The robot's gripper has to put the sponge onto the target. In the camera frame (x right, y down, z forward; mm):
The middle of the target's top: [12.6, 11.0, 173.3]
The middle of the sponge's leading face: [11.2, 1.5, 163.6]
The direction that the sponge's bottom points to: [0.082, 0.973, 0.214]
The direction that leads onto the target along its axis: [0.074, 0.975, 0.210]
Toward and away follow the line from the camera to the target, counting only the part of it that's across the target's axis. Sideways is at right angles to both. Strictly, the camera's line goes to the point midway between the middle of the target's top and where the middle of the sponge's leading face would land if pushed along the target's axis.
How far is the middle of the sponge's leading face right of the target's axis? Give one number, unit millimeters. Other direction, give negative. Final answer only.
-0.2
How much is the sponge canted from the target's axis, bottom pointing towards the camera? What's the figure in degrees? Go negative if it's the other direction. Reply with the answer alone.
0
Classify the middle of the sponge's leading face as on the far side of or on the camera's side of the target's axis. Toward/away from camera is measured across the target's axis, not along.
Camera's side
